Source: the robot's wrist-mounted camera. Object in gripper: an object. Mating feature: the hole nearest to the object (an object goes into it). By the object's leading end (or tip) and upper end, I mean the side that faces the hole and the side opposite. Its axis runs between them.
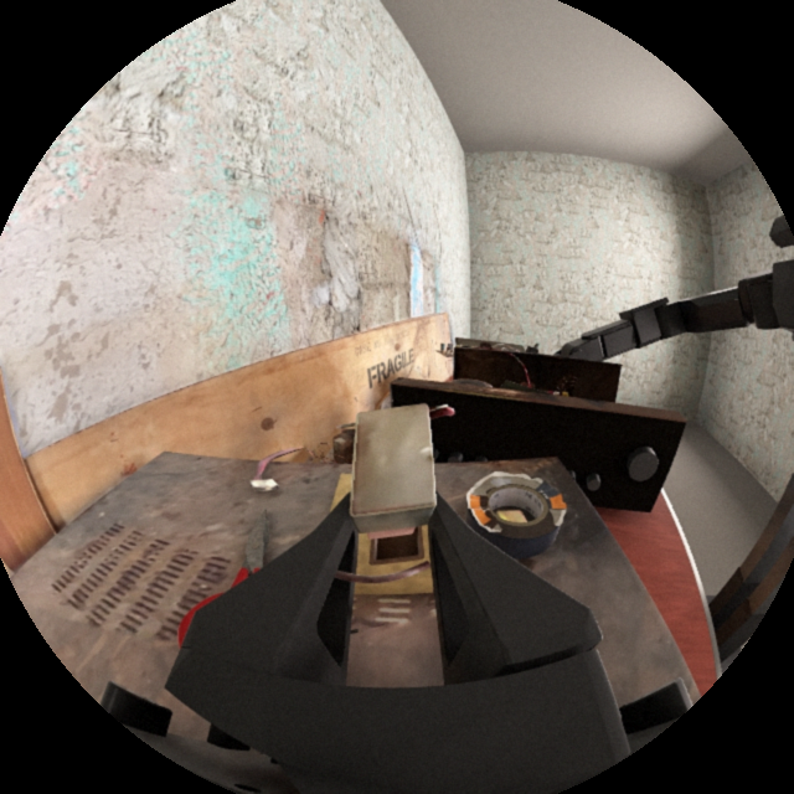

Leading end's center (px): (390, 501)
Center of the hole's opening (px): (396, 532)
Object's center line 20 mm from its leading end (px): (389, 487)
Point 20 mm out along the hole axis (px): (395, 504)
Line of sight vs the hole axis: 45.2°
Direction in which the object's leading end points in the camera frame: [0.00, 0.62, 0.79]
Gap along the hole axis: 24.6 mm
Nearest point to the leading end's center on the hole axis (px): (395, 497)
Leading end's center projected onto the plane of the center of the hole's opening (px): (392, 536)
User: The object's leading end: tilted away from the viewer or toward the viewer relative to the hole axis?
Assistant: Away
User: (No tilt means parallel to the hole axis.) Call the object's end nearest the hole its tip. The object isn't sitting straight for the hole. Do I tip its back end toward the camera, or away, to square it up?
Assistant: Away
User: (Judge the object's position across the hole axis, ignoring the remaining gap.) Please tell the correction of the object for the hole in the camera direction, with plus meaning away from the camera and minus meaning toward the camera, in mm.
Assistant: +3.2 mm
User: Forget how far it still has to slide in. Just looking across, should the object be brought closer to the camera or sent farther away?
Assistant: farther away
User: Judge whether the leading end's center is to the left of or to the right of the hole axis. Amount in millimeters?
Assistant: 2.3 mm left
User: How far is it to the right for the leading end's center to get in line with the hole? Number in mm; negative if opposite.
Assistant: 2.3
